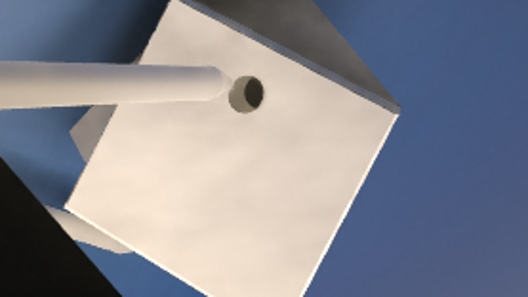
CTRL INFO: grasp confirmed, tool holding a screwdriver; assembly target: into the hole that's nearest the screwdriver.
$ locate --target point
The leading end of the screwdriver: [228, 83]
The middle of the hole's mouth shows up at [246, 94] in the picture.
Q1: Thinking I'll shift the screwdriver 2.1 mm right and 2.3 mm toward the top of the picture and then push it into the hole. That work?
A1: No. That move goes the wrong way. Tilt the screwdriver's rear end 12° right, pivoting on its leading end. Shift the screwdriver 2.1 mm right and 2.3 mm toward the bottom of the picture. Then guide it straight in.

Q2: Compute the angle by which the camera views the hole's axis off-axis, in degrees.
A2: 9

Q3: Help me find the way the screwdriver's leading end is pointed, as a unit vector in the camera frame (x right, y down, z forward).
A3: [0.50, 0.10, 0.86]

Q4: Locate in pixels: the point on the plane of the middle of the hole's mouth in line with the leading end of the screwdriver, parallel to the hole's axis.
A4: [234, 82]
